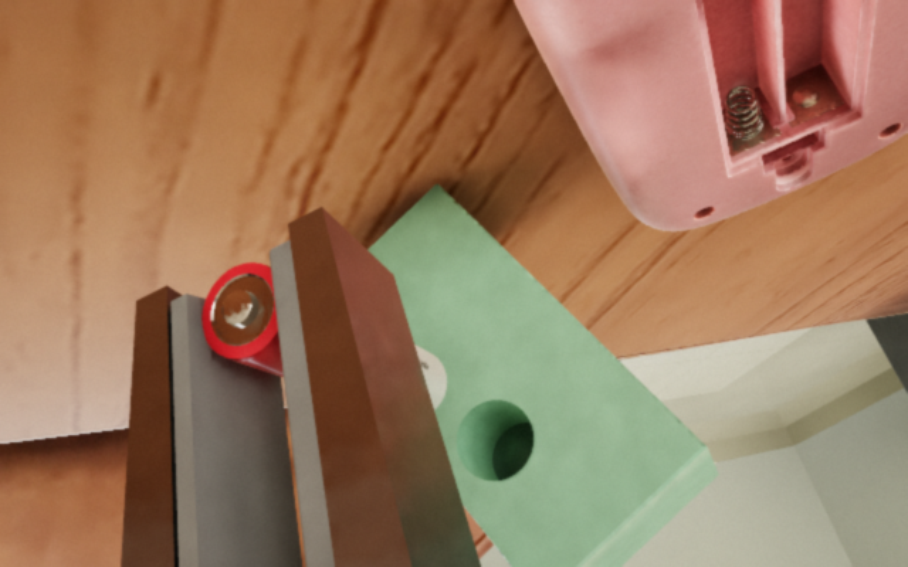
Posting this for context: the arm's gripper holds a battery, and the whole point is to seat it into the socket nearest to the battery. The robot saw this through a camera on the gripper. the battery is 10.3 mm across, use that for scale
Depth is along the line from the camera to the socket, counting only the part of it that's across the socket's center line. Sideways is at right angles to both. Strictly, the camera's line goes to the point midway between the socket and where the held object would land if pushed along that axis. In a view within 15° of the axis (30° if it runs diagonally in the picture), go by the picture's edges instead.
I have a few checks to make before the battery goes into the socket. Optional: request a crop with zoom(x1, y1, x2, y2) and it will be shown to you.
zoom(340, 300, 580, 540)
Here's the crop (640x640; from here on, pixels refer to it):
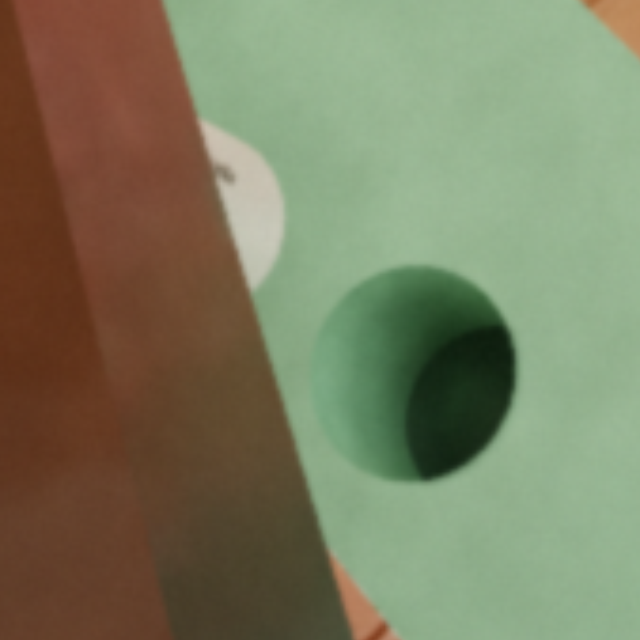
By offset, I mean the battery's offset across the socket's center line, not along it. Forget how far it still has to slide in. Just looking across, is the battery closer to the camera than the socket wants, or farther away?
farther away
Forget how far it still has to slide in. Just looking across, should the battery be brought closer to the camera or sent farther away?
closer
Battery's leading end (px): (202, 225)
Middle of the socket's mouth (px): (411, 372)
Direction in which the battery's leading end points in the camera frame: [0.37, 0.29, 0.89]
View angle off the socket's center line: 19.8°
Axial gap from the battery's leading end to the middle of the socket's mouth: 33.8 mm
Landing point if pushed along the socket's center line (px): (388, 337)
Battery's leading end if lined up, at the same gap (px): (228, 268)
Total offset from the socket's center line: 3.0 mm
